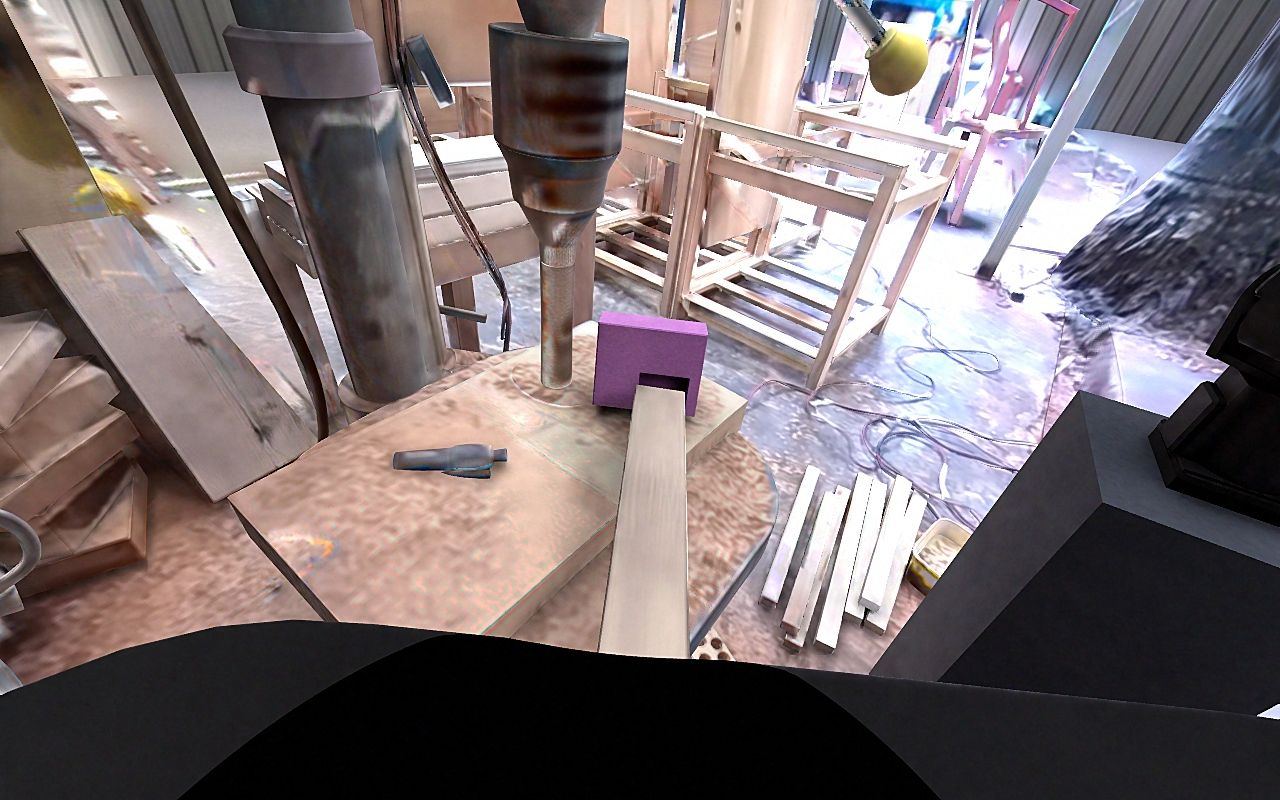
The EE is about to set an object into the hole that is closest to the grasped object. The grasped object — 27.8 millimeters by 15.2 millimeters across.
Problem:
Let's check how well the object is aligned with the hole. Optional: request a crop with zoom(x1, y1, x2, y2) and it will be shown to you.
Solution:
zoom(590, 320, 760, 490)
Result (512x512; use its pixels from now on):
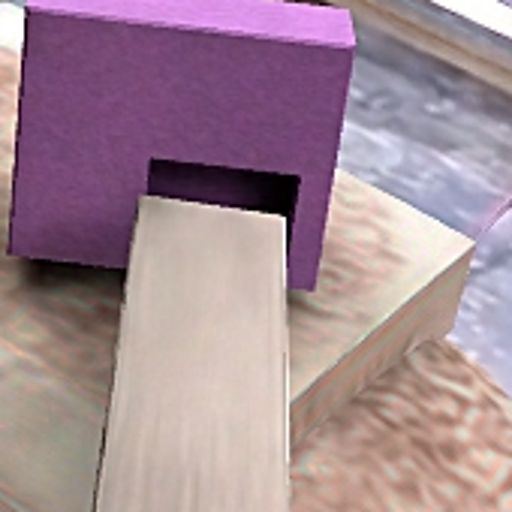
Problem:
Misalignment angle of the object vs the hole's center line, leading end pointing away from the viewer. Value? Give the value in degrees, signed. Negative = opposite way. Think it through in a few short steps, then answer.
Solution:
If it were straight, the object would be seen about 25° from end-on
It's seen about 31° from end-on
Its back end leans 31 - 25 = 6° away from the viewer, so its leading end points toward the viewer
Answer: -6
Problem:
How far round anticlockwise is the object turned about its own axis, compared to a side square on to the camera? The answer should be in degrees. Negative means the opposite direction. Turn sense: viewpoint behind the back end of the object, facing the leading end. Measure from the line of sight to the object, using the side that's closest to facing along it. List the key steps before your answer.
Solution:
Across its leading end, its midline runs from (133, 227) to (278, 249)
Square to the camera, that would run from (132, 233) to (279, 243)
So it's rolled about 6° clockwise
Answer: -6
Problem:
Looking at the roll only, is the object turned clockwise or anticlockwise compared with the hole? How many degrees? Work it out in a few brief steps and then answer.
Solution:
Across its leading end, its midline runs from (133, 227) to (278, 249)
Matched to the hole, that would run from (132, 229) to (279, 247)
So it's rolled about 2° clockwise
Answer: Clockwise, 2 deg
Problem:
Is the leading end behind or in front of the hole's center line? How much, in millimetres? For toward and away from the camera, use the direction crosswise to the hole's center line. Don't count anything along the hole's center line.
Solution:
In front, 2.9 mm
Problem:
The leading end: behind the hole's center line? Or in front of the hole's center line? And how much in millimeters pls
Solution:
In front, 2.9 mm
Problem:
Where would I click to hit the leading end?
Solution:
(205, 238)
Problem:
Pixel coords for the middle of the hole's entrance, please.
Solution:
(219, 207)
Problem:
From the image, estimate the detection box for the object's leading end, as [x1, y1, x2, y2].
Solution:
[127, 192, 286, 282]
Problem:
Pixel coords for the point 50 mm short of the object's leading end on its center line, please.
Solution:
(195, 396)
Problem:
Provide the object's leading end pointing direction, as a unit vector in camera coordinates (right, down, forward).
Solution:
[0.06, -0.51, 0.86]
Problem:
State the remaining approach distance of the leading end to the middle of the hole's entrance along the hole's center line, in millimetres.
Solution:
21.3 mm
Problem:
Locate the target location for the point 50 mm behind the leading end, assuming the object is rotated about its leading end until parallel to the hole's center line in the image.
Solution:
(198, 369)
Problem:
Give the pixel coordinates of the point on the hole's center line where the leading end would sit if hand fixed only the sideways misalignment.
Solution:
(217, 252)
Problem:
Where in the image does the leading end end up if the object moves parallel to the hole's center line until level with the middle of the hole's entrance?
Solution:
(208, 193)
